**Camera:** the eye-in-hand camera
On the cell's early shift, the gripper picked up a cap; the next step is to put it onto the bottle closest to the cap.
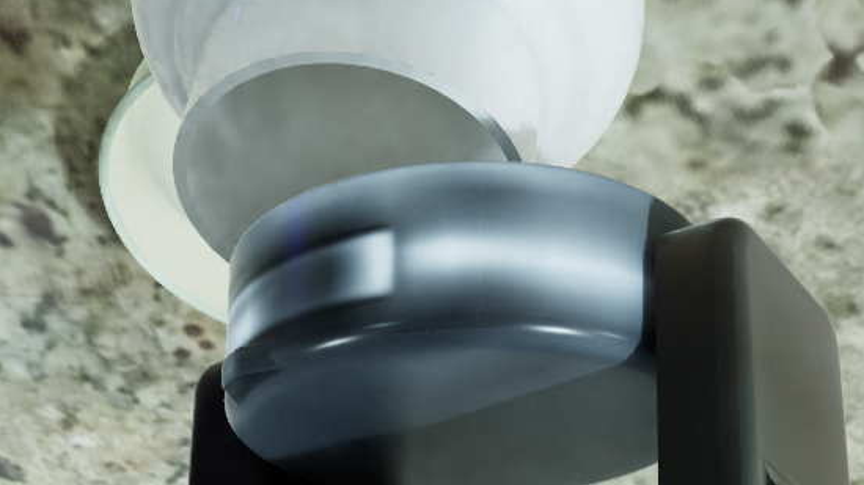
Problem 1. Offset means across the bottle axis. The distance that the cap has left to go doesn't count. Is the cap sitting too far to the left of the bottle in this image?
No
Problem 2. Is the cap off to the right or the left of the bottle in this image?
The right
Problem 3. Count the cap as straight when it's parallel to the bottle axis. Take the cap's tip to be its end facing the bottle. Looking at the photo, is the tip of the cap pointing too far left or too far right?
It's pointing too far left.
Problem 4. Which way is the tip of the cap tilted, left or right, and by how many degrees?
Left, 9 degrees
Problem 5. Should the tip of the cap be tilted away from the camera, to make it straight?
Yes
